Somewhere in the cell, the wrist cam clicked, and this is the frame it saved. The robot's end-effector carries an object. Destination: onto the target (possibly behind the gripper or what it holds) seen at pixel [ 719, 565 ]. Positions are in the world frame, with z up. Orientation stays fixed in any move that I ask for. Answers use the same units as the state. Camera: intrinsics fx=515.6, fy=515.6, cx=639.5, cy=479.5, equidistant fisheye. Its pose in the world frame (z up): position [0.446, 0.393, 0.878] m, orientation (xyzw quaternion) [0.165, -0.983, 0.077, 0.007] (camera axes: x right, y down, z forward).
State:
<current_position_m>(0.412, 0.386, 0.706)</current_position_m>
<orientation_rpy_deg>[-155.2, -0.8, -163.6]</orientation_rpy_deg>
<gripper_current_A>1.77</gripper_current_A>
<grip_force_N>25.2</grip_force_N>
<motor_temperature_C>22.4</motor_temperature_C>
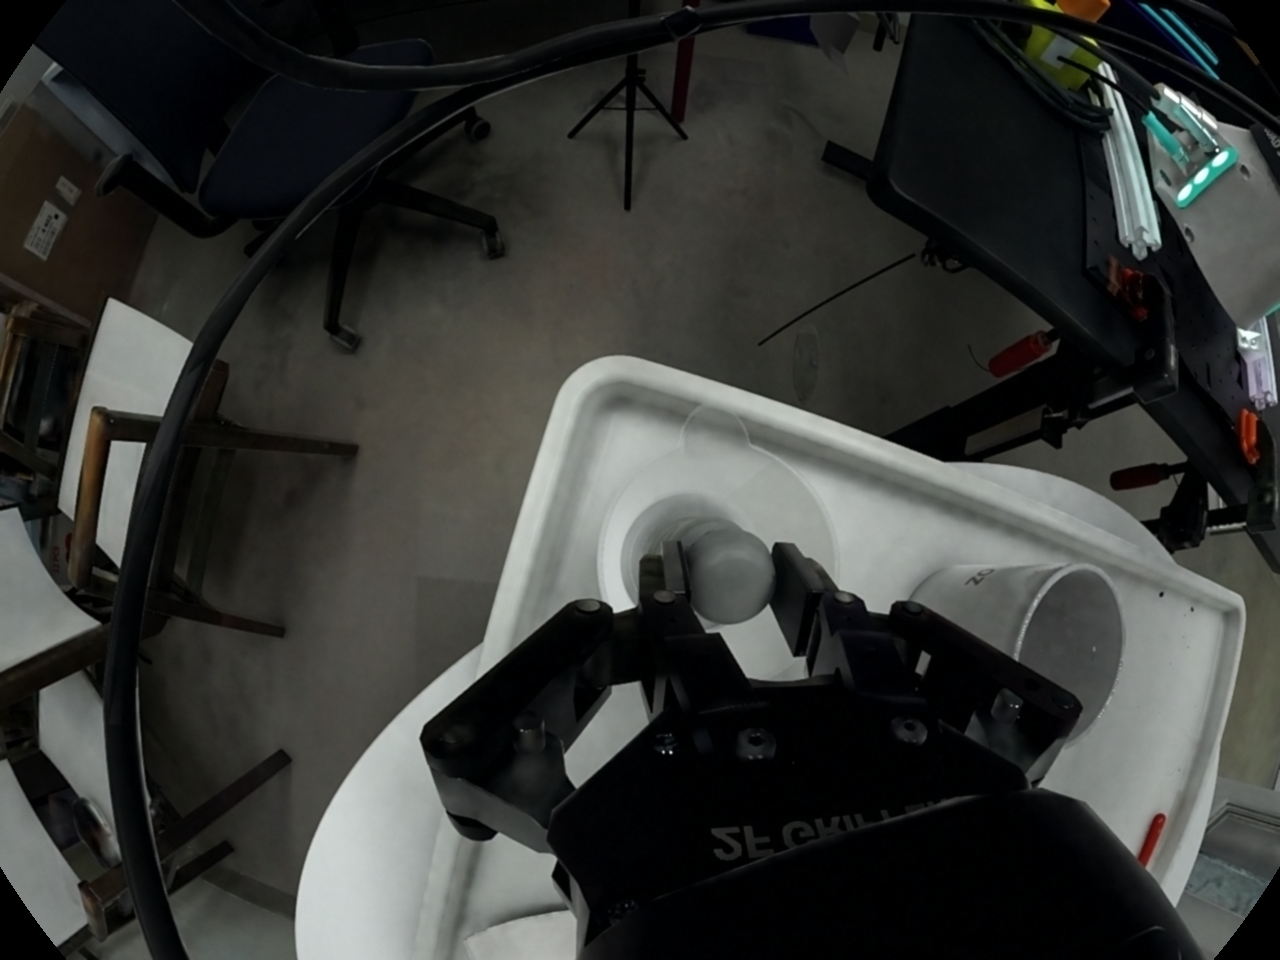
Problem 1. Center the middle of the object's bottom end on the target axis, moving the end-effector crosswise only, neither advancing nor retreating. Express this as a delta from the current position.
(0.001, -0.002, 0.000)
